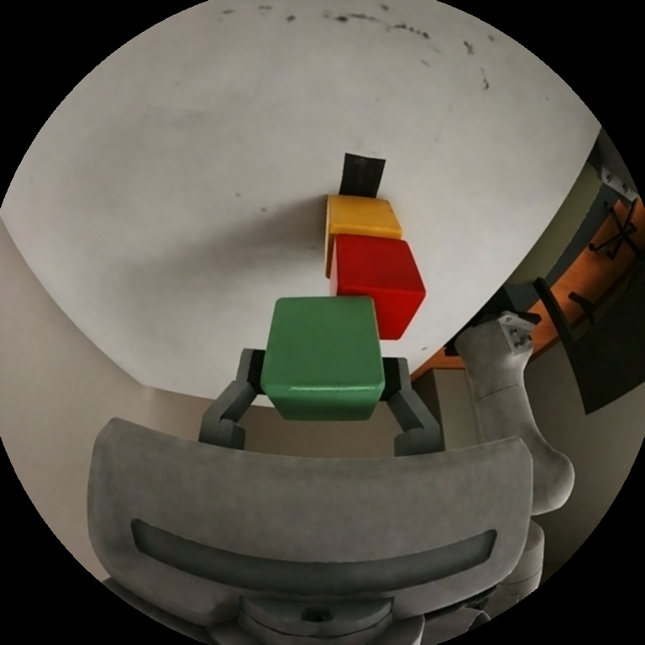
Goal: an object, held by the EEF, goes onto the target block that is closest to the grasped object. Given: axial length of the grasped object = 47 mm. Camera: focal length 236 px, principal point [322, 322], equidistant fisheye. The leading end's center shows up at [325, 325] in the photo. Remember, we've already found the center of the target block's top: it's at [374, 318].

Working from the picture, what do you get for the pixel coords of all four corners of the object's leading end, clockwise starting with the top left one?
[275, 296], [372, 294], [364, 347], [290, 348]
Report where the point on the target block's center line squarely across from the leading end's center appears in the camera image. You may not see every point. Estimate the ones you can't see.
[375, 322]
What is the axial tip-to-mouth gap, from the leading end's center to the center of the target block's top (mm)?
2.3
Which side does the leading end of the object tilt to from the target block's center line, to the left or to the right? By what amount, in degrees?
0°
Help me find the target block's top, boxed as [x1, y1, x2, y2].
[329, 286, 428, 341]
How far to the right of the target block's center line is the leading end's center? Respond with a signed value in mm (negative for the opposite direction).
-27.2
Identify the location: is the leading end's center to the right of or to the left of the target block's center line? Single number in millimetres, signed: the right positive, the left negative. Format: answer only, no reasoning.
-27.2
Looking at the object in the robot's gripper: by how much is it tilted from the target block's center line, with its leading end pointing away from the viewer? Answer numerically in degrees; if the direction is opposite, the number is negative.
+4
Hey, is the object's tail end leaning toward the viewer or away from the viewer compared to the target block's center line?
toward
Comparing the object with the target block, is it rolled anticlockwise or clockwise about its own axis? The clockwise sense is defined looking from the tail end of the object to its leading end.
anticlockwise
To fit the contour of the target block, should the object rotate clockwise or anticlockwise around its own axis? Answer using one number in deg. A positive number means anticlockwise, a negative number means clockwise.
-6
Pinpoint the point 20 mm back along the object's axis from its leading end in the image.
[325, 356]
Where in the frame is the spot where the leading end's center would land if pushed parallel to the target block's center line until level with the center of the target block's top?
[325, 322]
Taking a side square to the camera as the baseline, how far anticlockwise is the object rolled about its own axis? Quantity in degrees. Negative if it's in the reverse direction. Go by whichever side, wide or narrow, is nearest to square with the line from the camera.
+3
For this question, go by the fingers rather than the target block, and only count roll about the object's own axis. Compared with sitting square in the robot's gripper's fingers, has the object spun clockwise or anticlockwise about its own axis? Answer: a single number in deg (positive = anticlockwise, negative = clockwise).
+7
